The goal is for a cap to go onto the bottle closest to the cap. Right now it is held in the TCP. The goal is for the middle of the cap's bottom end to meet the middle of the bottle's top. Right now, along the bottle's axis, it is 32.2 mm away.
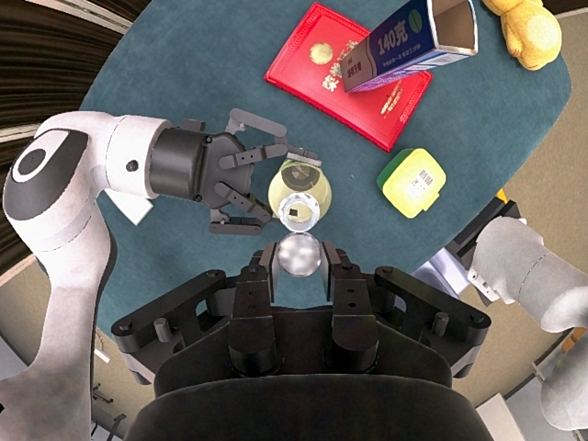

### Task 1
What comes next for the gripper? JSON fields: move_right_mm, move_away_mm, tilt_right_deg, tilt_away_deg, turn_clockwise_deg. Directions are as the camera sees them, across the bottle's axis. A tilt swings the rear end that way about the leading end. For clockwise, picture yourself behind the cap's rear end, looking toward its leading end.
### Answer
{"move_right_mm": -0.3, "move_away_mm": -12.7, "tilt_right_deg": 0, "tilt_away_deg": 22, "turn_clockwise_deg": 0}
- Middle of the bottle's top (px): [299, 217]
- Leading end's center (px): [299, 253]
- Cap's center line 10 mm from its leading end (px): [299, 254]
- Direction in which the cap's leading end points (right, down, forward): [0.02, 0.02, 1.00]
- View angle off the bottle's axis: 20°
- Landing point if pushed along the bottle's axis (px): [299, 233]
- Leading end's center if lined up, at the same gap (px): [299, 234]
